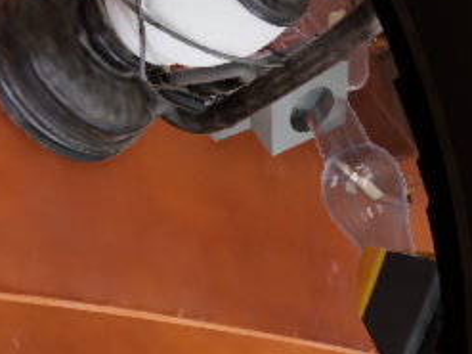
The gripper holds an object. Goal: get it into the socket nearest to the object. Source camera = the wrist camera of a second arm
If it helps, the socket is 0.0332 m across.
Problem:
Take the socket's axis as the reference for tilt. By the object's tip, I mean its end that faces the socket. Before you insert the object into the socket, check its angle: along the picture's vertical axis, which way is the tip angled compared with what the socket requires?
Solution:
Up
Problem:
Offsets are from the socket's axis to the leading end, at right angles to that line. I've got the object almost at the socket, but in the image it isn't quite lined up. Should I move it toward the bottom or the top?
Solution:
bottom
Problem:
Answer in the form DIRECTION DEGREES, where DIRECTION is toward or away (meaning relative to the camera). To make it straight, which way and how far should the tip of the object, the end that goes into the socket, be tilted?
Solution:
away 6
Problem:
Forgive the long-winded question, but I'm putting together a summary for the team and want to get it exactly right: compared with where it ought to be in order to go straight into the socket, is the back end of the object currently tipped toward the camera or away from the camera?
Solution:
Away
